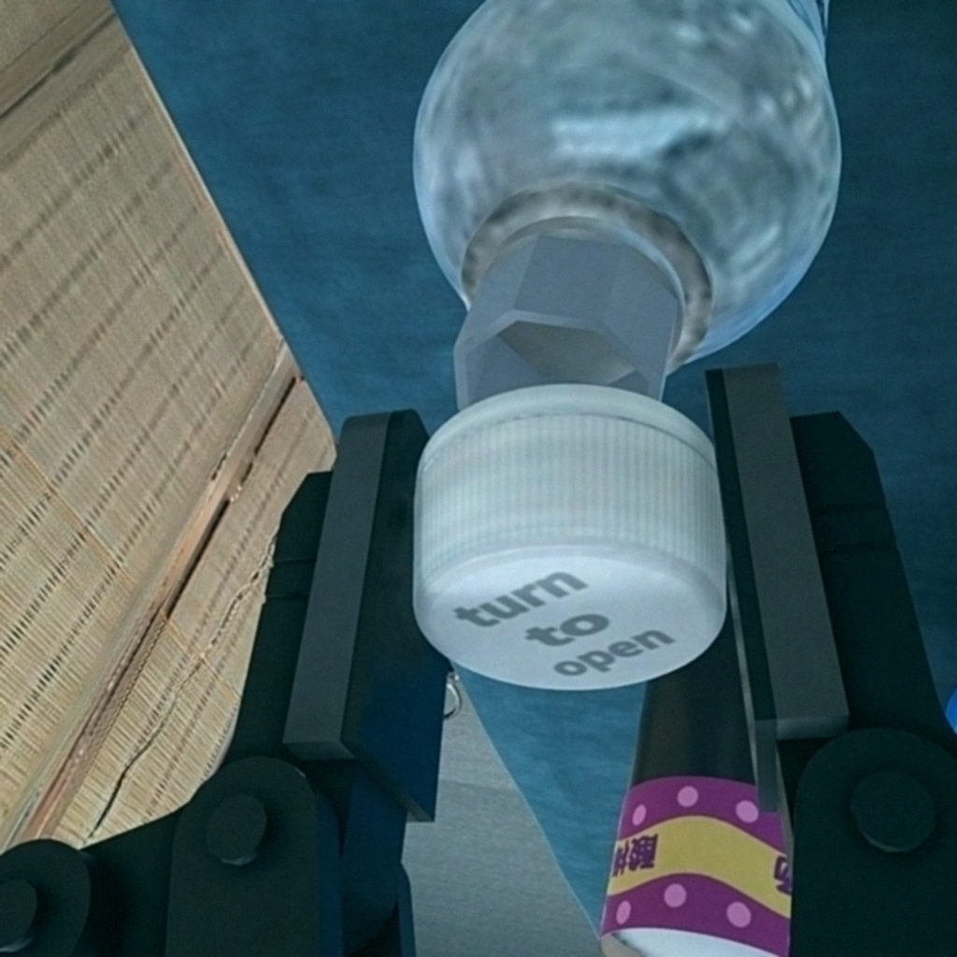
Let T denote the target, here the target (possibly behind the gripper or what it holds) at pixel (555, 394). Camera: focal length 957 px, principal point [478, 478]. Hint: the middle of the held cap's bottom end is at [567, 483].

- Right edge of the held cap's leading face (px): [714, 499]
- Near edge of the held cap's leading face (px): [598, 382]
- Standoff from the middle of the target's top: 14.7 mm
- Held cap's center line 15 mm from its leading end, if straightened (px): [536, 603]
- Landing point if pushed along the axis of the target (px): [592, 386]
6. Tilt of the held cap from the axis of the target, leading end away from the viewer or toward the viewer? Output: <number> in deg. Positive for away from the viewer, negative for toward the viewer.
-1
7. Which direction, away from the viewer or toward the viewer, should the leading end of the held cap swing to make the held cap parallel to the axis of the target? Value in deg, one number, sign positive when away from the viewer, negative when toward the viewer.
1
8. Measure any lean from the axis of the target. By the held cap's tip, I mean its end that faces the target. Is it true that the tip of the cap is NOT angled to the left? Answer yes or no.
no
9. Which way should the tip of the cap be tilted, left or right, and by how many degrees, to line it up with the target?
Right, 12 degrees
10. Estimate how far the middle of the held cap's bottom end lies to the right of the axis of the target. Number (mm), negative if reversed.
3.9
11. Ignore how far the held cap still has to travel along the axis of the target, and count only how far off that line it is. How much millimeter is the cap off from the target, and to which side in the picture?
3.9 mm to the right
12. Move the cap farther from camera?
Yes
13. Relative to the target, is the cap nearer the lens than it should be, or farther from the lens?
Nearer
